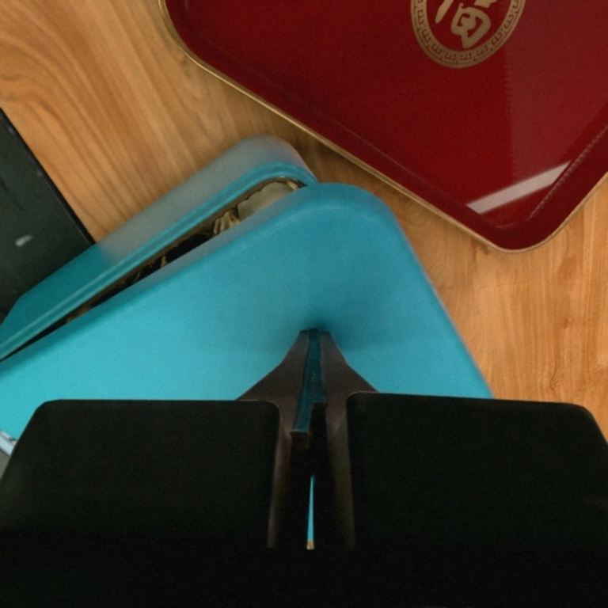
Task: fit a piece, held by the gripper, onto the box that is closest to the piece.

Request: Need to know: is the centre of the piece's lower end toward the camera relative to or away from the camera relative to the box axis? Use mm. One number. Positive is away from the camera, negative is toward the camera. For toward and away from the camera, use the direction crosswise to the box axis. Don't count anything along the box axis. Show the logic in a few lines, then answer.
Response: Leading end at (274, 423), box at (241, 401)
Gap along the axis ≈ 25.3 mm
Pushed straight on, it lands at (268, 386)
Its miss has a component of 10.5 px toward the camera
Scale that way ≈ 1.43 px/mm
Offset = 10.5 / 1.43 = 7.3 mm
Answer: -7.3
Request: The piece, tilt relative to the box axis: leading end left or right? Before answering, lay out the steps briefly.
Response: Leading end at (274, 423)
10 mm back along its center line: (273, 442)
If it were straight, that would be at (277, 440)
The difference has a component of 4.3 px left
At about 2.26 px/mm, that's 4.3 / 2.26 = 1.9 mm
Its tail end leans asin(1.9 / 10) = 11° that way, so its leading end points right
Answer: right
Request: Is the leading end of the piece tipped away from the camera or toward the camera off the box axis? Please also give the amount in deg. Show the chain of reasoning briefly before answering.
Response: If it were straight, the piece would be seen about 48° from end-on
It's seen about 55° from end-on
Its tail end leans 55 - 48 = 7° away from the camera, so its leading end points toward the camera
Answer: toward, 7 degrees
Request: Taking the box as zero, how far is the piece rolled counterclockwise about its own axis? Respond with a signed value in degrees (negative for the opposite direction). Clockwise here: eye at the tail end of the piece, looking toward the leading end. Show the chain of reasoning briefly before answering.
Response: Across its leading end, its midline runs from (131, 478) to (469, 349)
Matched to the box, that would run from (128, 476) to (471, 353)
So it's rolled about 1° counterclockwise
Answer: 1
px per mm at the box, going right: 2.0
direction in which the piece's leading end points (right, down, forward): [0.00, -0.64, 0.76]
